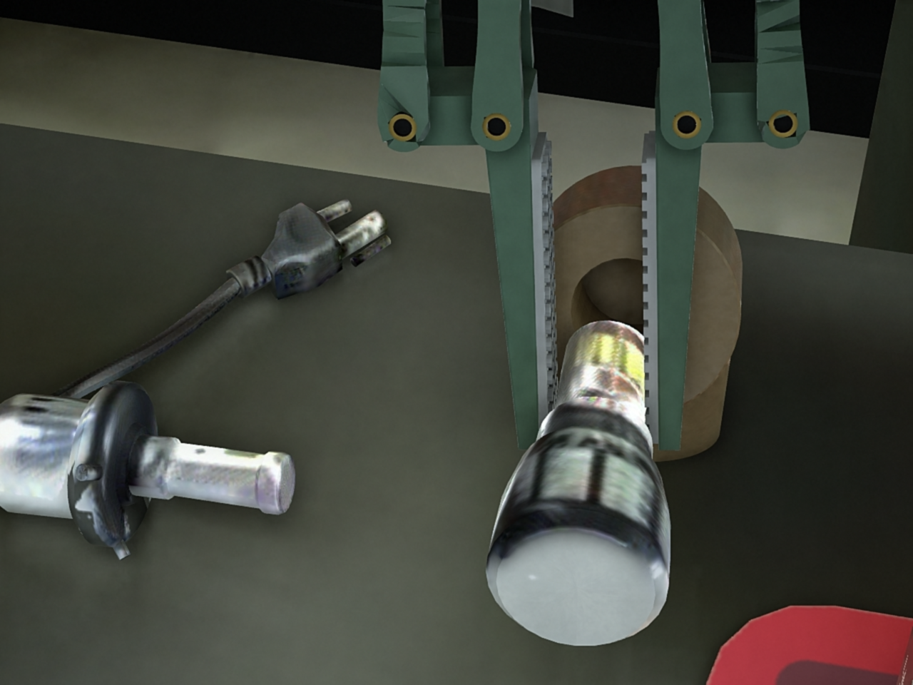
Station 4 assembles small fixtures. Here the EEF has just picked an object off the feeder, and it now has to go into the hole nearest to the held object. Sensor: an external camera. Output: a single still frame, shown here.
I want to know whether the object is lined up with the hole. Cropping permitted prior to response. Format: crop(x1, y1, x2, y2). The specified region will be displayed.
crop(230, 155, 760, 685)
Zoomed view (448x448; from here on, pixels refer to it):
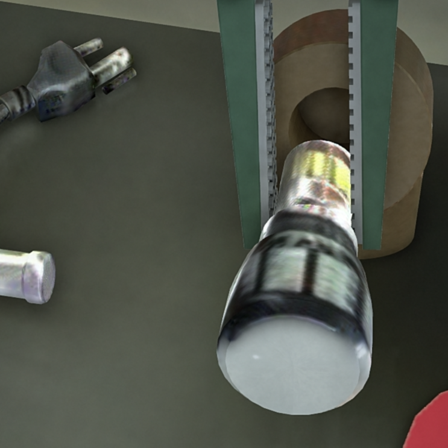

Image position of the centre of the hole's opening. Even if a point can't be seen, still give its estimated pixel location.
(335, 133)

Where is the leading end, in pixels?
(320, 170)

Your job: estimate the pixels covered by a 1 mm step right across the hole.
3.6

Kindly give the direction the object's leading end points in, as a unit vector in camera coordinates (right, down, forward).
[0.14, -0.58, 0.80]

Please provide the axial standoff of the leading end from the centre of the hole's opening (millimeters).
10

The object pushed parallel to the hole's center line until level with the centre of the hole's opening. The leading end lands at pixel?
(322, 159)

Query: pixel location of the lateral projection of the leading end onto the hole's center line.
(333, 144)

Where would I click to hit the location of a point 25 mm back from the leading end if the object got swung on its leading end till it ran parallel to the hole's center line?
(314, 201)

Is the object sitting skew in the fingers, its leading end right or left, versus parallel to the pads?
right

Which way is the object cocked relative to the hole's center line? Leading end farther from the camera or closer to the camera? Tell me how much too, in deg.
17° closer

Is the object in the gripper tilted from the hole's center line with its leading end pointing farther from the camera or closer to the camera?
closer

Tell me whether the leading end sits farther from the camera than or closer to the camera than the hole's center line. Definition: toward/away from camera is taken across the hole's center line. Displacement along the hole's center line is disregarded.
farther

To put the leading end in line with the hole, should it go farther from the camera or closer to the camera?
closer

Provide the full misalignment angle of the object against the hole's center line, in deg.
17
